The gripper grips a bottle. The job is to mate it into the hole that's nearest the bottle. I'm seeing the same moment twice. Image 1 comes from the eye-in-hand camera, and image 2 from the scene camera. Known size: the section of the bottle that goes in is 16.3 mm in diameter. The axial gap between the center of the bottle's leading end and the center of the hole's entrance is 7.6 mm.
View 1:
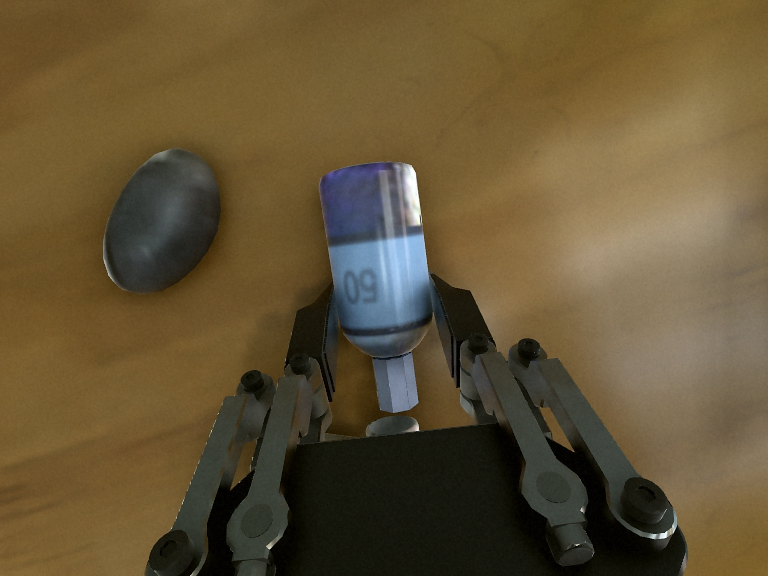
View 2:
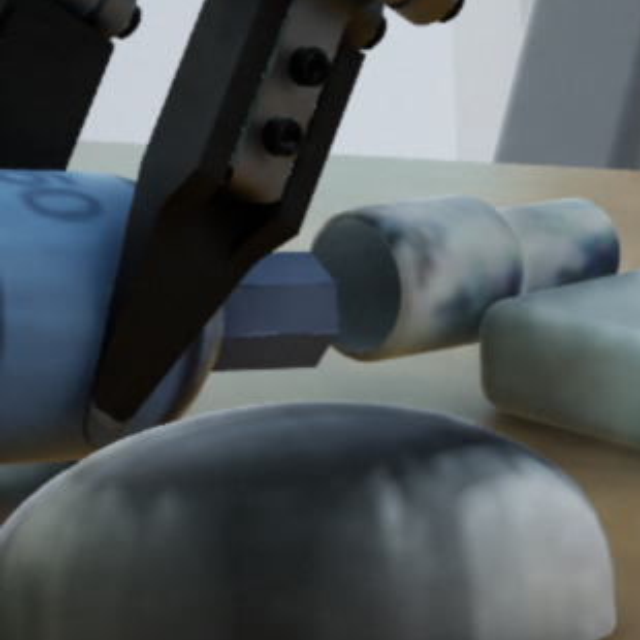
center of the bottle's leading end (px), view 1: [398, 403]
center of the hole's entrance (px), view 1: [391, 424]
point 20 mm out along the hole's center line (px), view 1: [385, 377]
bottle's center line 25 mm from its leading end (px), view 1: [390, 346]
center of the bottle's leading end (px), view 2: [296, 310]
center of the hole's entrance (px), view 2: [353, 286]
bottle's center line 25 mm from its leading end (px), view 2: [165, 313]
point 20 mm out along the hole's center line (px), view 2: [250, 302]
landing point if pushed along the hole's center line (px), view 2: [335, 304]
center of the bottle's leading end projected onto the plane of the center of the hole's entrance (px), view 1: [400, 420]

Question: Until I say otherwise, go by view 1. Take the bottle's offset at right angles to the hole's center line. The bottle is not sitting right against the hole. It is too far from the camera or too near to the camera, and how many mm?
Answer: Too far from the camera, by 2.8 mm.

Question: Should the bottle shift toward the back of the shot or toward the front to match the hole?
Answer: Toward the front

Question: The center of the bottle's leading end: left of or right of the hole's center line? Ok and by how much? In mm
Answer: 3.9 mm right

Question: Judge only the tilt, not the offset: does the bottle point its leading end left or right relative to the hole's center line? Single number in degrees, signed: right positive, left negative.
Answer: +1

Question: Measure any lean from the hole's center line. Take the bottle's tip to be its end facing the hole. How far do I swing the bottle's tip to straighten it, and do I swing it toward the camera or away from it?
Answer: 6°, toward the camera

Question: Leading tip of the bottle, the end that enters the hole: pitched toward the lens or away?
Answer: Away
